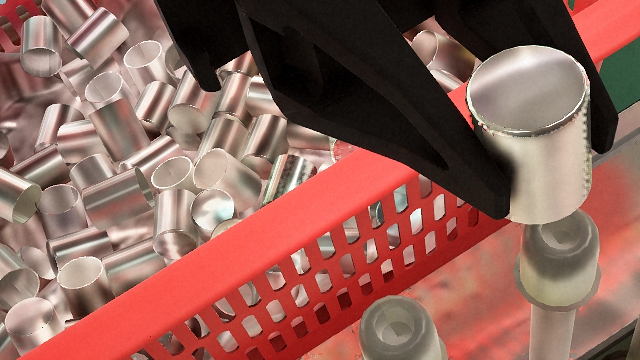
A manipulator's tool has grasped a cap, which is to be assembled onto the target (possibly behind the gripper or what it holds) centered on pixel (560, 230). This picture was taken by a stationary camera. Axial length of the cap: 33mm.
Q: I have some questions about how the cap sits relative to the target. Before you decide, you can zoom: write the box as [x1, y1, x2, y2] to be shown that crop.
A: [330, 0, 640, 310]
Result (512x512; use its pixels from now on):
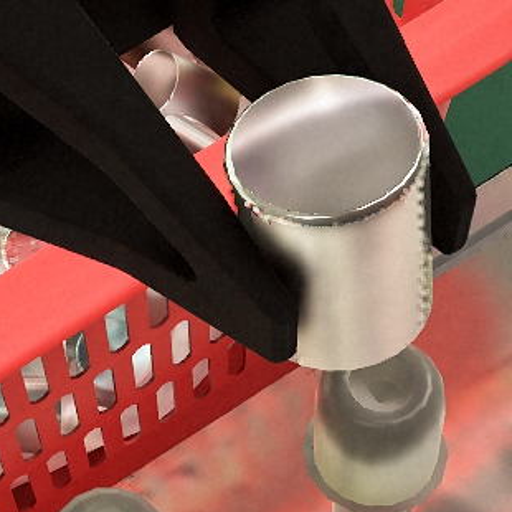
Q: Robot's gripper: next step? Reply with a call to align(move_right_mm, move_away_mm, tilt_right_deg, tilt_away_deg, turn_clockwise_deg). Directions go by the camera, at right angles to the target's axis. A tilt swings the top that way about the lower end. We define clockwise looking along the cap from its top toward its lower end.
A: align(6.6, 5.3, 4, -6, 0)
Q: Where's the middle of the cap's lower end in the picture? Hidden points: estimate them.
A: [339, 295]
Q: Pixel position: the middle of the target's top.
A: [381, 381]
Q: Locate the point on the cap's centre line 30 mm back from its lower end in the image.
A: [324, 154]
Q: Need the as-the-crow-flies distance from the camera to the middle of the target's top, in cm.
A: 26.1 cm
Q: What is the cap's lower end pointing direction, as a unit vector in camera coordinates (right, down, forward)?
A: [0.23, 0.60, 0.77]
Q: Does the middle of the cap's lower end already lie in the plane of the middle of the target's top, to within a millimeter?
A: no
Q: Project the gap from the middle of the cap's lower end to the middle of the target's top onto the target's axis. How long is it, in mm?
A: 34.9 mm
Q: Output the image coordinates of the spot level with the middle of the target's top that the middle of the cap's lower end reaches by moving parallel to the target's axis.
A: [337, 408]
